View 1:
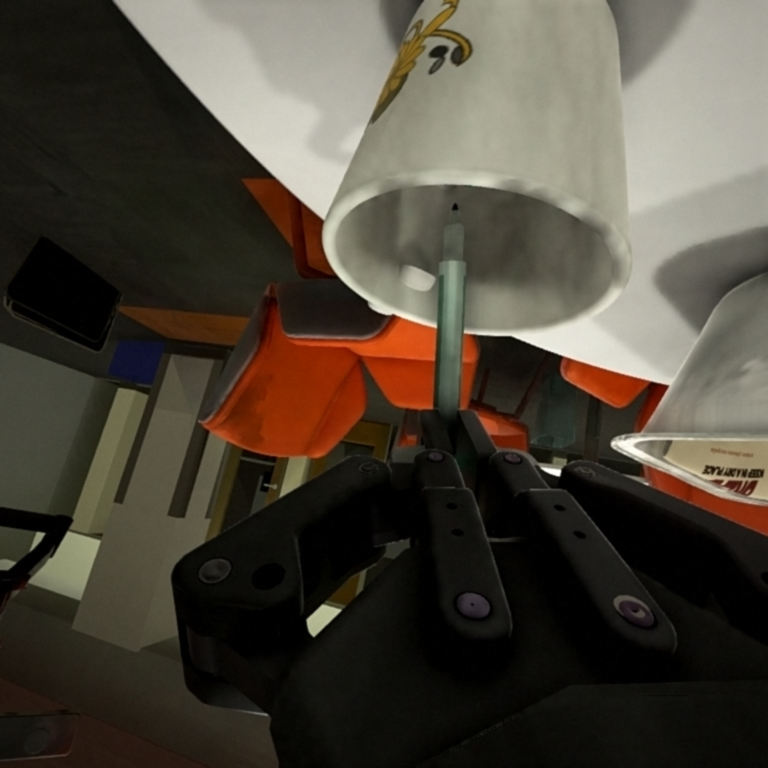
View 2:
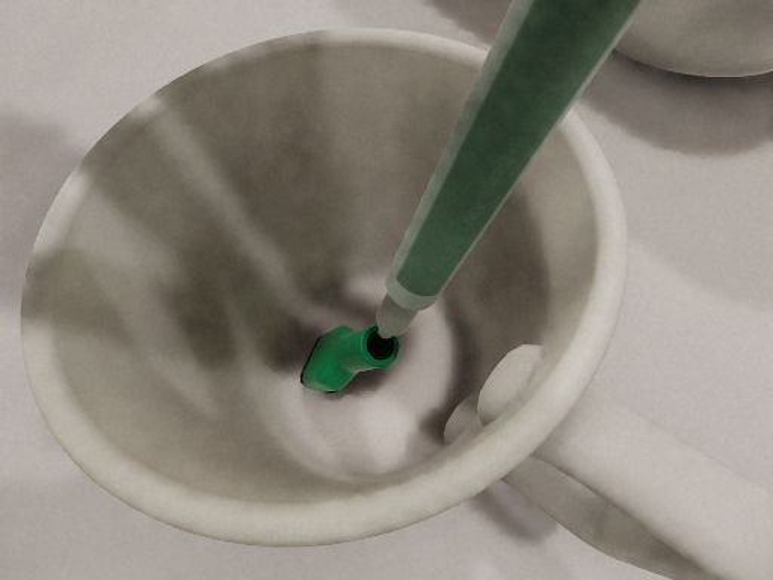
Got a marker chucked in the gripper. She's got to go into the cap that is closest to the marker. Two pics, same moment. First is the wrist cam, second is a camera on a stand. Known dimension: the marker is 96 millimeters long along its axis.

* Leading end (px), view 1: (455, 203)
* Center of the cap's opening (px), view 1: (461, 183)
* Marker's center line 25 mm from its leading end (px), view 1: (452, 273)
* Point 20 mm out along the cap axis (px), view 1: (446, 239)
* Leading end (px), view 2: (381, 337)
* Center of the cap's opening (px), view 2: (380, 344)
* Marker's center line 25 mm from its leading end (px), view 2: (418, 275)
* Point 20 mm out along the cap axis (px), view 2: (423, 331)
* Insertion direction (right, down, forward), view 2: [-0.42, 0.24, 0.87]
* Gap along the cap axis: 7 mm
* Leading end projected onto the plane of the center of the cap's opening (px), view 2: (369, 342)
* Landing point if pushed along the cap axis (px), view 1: (460, 182)

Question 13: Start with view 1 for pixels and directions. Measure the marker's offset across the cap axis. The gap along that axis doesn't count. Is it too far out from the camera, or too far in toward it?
Too far in toward the camera, 3 mm.

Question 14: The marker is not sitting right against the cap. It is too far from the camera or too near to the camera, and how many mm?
Too near to the camera, by 3 mm.

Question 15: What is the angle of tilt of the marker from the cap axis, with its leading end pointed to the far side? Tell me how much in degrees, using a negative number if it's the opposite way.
14

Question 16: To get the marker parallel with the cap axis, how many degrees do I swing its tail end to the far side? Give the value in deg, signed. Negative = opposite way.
14

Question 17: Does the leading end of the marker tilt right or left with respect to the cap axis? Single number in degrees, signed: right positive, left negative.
-13

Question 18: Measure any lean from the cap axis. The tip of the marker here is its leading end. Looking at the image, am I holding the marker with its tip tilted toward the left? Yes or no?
Yes

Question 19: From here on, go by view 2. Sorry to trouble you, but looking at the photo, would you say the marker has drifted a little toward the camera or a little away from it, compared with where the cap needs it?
toward

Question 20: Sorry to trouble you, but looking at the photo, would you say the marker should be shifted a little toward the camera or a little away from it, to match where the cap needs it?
away
